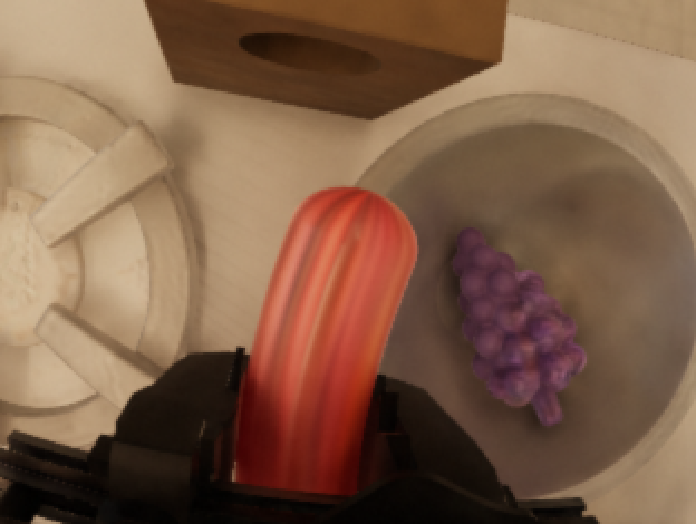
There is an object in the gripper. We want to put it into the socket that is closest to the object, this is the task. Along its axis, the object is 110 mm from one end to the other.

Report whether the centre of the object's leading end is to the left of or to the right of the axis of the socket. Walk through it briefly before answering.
Leading end at [355, 187], socket at [309, 55]
Gap along the axis ≈ 26.1 mm
Pushed straight in, it lands at [375, 59]
Its miss has a component of 65.5 px to the right
Scale that way ≈ 4.81 px/mm
Offset = 65.5 / 4.81 = 13.6 mm
=> Right

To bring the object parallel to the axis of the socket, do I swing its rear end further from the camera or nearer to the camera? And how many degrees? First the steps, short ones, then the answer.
Leading end at [355, 187]
50 mm back along its center line: [323, 420]
If it were straight, that would be at [319, 427]
The difference has a component of 6.7 px further from the camera
At about 1.64 px/mm, that's 6.7 / 1.64 = 4.1 mm
Its rear end leans asin(4.1 / 50) = 5° that way, so its leading end points nearer to the camera
=> Nearer, 5 degrees

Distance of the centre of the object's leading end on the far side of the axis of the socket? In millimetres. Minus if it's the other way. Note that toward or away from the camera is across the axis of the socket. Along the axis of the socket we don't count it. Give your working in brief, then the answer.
Leading end at [355, 187], socket at [309, 55]
Gap along the axis ≈ 26.1 mm
Pushed straight in, it lands at [375, 59]
Its miss has a component of 6.6 px nearer to the camera
Scale that way ≈ 1.18 px/mm
Offset = 6.6 / 1.18 = 5.6 mm
=> -5.6

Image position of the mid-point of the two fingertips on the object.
[304, 407]

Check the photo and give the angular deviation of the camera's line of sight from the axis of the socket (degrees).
76 degrees

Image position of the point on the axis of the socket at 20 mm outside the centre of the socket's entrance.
[293, 148]
